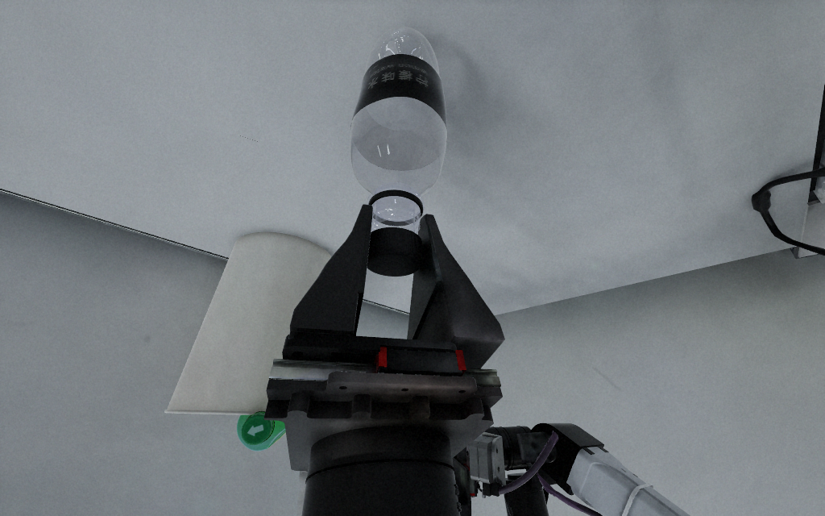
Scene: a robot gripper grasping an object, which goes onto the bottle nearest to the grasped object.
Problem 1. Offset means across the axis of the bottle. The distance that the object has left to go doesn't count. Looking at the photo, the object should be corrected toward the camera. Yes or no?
Yes
